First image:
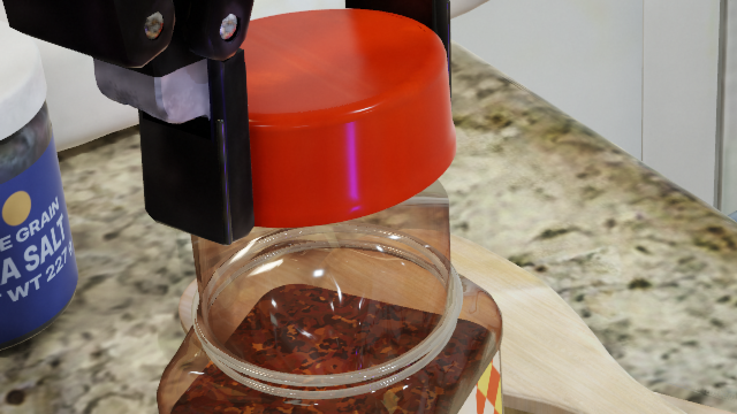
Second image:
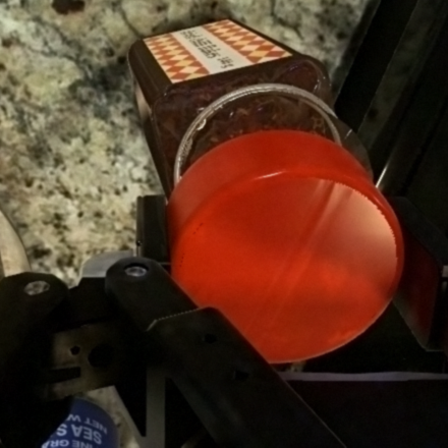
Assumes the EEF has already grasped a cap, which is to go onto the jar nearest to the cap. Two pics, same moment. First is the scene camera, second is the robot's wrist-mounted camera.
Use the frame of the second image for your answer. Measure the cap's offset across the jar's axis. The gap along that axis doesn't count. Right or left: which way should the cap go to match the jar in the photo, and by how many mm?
Right, 5.9 mm
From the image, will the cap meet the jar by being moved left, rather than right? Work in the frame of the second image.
No
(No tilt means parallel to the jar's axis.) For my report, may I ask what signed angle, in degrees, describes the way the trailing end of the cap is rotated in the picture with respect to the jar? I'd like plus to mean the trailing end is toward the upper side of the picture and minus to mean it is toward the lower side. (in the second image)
-6°
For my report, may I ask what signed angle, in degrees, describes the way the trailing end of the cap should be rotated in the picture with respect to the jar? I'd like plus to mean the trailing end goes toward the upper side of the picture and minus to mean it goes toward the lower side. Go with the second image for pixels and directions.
+6°
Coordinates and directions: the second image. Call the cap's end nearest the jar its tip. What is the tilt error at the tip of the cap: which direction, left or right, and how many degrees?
Right, 5°
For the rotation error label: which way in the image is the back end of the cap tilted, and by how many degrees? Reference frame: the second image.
Left, 5°
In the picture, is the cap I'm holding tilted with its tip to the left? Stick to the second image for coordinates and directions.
No
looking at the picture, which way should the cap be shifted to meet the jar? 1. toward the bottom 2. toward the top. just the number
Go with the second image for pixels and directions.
2
